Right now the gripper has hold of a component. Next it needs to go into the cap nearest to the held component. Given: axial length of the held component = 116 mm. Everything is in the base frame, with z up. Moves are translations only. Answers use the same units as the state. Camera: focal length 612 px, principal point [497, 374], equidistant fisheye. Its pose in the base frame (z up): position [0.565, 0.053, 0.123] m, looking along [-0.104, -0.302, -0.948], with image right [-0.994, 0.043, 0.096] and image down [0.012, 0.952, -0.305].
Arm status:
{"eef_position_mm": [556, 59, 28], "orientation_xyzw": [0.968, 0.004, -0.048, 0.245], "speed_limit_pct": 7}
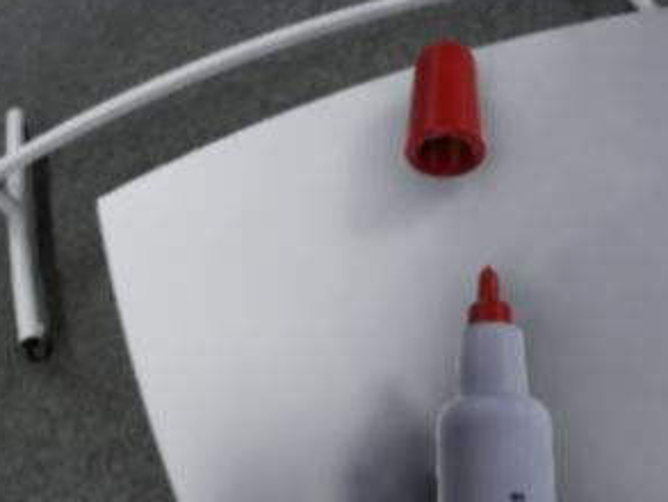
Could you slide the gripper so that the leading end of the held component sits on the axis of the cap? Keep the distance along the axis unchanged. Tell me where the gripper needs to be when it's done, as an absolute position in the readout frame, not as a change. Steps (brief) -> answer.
Now at [556, 59, 28]
Move by [7, 0, -7]
x: 556 + 7 = 563
y: 59 + 0 = 59
z: 28 - 7 = 21
Final answer: [563, 59, 21]
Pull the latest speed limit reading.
7%
